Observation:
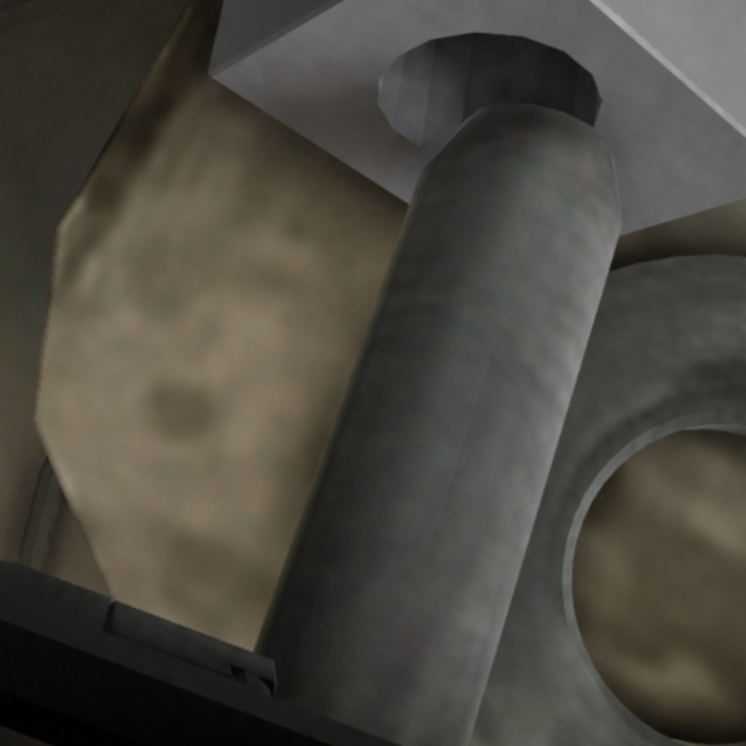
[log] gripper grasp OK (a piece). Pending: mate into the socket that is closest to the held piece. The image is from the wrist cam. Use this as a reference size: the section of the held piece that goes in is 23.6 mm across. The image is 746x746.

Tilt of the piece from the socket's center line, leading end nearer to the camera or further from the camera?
nearer
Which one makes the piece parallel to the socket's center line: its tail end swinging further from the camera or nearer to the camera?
nearer
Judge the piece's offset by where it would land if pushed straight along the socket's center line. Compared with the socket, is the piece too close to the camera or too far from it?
Too far
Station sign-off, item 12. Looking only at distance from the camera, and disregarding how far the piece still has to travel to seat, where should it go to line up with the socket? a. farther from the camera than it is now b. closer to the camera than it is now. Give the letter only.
b
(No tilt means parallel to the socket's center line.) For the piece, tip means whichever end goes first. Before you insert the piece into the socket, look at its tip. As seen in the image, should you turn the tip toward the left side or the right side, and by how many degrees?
The left side, 10 degrees
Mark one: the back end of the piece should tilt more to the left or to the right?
right
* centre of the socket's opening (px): (486, 103)
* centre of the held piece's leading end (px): (536, 146)
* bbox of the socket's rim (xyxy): [378, 33, 599, 162]
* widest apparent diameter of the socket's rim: 222 px
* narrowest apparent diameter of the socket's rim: 129 px
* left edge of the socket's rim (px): (376, 95)
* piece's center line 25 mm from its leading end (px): (476, 334)
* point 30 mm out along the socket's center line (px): (458, 328)
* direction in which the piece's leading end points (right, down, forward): [0.34, -0.90, 0.26]
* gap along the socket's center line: 4.7 mm
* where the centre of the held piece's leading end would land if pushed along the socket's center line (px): (540, 113)
